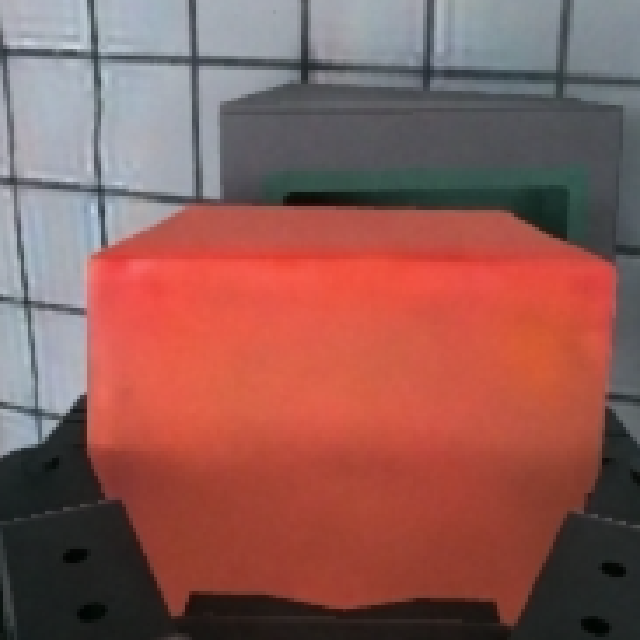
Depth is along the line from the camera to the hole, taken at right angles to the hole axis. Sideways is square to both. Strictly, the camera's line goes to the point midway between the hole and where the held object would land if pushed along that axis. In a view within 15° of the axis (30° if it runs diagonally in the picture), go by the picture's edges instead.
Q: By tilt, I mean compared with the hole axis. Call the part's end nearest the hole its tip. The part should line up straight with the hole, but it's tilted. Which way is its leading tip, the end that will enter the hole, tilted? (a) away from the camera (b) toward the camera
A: a
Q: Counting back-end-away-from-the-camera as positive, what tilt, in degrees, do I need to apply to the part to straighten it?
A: 7 degrees
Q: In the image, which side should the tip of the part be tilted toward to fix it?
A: Left
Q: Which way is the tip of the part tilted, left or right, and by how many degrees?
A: Right, 5 degrees
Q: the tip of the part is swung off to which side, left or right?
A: right
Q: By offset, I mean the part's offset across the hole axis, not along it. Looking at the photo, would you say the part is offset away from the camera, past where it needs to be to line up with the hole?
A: No
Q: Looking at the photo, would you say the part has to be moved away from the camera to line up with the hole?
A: Yes
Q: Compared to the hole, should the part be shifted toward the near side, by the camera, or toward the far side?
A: Toward the far side, 11.3 mm.
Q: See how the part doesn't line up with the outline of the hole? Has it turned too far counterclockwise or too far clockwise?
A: clockwise
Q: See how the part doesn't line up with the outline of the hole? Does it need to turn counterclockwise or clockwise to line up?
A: counterclockwise
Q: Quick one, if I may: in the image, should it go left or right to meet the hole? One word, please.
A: right
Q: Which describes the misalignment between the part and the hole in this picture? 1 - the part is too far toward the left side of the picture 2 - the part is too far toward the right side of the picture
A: 1
